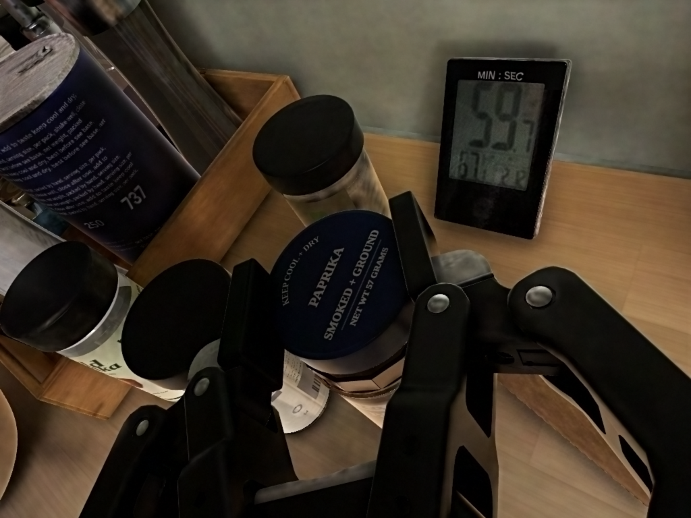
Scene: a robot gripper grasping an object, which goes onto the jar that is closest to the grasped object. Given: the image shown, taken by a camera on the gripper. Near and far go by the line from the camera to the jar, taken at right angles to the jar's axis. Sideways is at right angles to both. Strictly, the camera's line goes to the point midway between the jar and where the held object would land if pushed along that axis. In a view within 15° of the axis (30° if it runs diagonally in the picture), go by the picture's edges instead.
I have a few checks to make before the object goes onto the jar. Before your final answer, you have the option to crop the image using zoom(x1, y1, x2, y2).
zoom(240, 230, 520, 510)
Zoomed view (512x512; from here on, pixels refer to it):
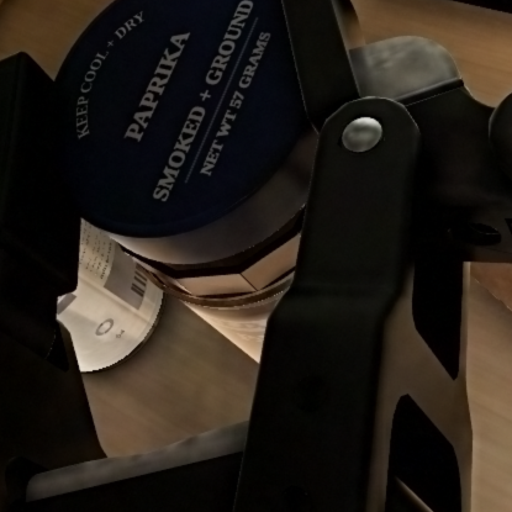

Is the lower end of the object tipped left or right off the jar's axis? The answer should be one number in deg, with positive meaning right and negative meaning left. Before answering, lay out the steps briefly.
Lower end at (204, 122)
10 mm back along its center line: (178, 96)
If it were straight, that would be at (184, 95)
The difference has a component of 5.5 px left
At about 6.08 px/mm, that's 5.5 / 6.08 = 0.9 mm
Its upper end leans asin(0.9 / 10) = 5° that way, so its lower end points right
Final answer: 5

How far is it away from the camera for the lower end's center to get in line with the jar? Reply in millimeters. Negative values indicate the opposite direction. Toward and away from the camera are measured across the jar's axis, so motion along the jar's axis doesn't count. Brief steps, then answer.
Lower end at (204, 122), jar at (209, 156)
Gap along the axis ≈ 5.8 mm
Pushed straight on, it lands at (215, 136)
Its miss has a component of 12.6 px farther from the camera
Scale that way ≈ 4.78 px/mm
Offset = 12.6 / 4.78 = 2.6 mm
Final answer: -2.6

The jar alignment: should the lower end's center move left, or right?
Left

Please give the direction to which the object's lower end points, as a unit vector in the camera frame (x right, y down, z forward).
[0.44, 0.48, 0.76]

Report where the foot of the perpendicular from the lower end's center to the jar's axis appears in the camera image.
(198, 143)
